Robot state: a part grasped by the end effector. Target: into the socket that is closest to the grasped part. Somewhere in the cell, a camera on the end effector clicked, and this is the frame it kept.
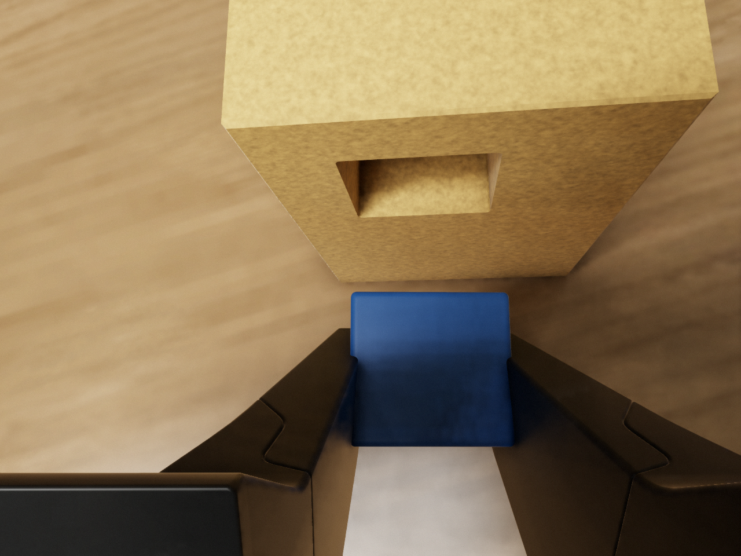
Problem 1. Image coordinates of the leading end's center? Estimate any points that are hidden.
(422, 303)
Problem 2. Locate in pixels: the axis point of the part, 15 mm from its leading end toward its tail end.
(423, 387)
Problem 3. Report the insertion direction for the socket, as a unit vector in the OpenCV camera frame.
[0.00, -0.97, 0.24]
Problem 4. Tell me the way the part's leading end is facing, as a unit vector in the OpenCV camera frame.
[0.00, -0.98, 0.20]
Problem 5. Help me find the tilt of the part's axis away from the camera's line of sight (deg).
81
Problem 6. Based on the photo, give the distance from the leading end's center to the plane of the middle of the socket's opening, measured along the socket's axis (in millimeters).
19.7
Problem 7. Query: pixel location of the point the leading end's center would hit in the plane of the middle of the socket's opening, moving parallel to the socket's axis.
(420, 202)
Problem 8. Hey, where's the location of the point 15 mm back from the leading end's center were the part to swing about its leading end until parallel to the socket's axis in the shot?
(424, 387)
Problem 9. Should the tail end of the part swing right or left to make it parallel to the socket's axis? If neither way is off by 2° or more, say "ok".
ok
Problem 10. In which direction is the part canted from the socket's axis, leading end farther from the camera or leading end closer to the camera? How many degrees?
2° closer
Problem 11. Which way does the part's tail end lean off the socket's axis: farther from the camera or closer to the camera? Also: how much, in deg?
2° farther
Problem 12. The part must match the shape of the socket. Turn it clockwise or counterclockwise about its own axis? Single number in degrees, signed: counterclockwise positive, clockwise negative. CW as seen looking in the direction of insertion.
8
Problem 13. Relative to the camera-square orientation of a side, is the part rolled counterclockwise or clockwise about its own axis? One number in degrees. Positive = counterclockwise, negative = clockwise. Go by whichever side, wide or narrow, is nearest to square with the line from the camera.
-6
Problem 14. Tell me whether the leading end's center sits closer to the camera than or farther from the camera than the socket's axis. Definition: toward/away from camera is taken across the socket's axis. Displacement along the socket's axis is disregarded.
Farther
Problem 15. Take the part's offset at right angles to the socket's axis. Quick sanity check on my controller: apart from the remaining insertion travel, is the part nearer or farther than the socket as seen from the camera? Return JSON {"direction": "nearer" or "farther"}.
{"direction": "farther"}
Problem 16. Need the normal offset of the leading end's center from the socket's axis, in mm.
6.1
